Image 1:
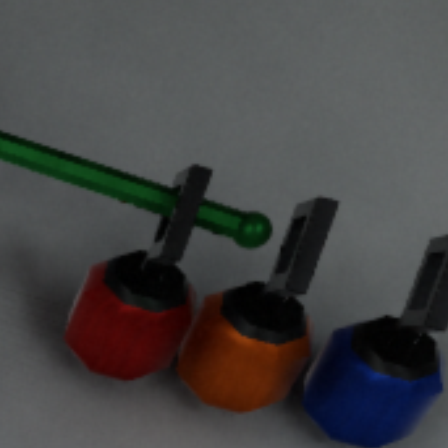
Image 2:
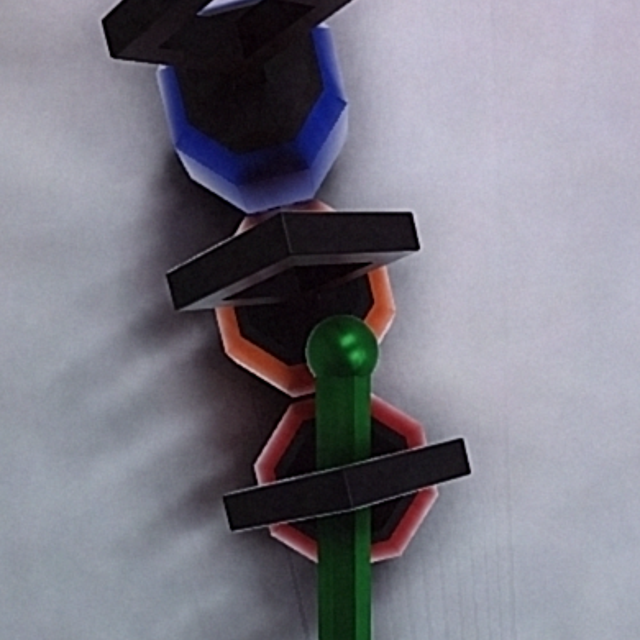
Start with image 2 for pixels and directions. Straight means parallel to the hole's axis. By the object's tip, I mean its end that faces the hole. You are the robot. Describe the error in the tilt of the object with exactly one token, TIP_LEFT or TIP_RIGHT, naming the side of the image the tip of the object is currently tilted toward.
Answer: TIP_RIGHT

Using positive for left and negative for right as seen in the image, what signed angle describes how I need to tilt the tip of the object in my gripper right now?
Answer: 13°

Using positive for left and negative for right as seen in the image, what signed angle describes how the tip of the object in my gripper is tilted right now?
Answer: -13°

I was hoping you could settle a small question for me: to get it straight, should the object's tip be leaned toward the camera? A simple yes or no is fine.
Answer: No

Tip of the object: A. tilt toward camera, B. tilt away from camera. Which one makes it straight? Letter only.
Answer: B

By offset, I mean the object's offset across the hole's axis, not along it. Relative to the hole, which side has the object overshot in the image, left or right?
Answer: Right

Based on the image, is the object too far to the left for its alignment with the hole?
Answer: No

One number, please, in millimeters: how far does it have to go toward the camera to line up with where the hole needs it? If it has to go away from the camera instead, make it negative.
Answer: -2.7 mm

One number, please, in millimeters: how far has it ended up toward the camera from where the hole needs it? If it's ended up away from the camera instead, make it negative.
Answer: +2.7 mm
